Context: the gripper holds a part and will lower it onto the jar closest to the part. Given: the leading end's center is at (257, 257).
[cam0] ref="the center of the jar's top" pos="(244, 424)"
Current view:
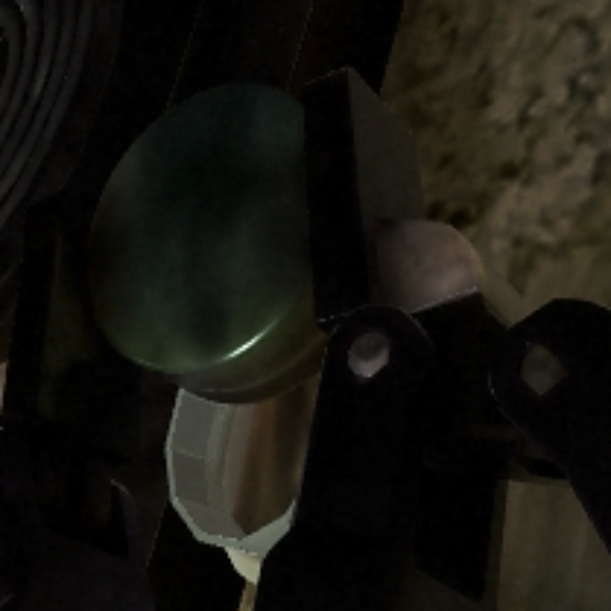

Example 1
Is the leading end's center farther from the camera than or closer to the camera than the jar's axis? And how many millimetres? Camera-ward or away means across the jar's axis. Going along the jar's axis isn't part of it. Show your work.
Leading end at (257, 257), jar at (244, 424)
Gap along the axis ≈ 18.9 mm
Pushed straight on, it lands at (336, 297)
Its miss has a component of 37.9 px closer to the camera
Scale that way ≈ 4.22 px/mm
Offset = 37.9 / 4.22 = 9.0 mm
=> 9.0 mm closer

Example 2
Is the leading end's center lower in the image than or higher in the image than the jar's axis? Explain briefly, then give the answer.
Leading end at (257, 257), jar at (244, 424)
Gap along the axis ≈ 18.9 mm
Pushed straight on, it lands at (336, 297)
Its miss has a component of 153.9 px up in the image
Scale that way ≈ 6.17 px/mm
Offset = 153.9 / 6.17 = 24.9 mm
=> Higher

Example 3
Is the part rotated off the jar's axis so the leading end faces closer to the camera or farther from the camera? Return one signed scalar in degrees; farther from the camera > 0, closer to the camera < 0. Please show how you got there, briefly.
Leading end at (257, 257)
10 mm back along its center line: (221, 234)
If it were straight, that would be at (211, 233)
The difference has a component of 8.2 px closer to the camera
At about 4.16 px/mm, that's 8.2 / 4.16 = 2.0 mm
Its tail end leans asin(2.0 / 10) = 12° that way, so its leading end points farther from the camera
=> 12
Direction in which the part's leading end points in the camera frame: [0.54, 0.43, 0.72]
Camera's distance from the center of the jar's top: 18.1 cm
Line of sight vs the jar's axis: 47 deg
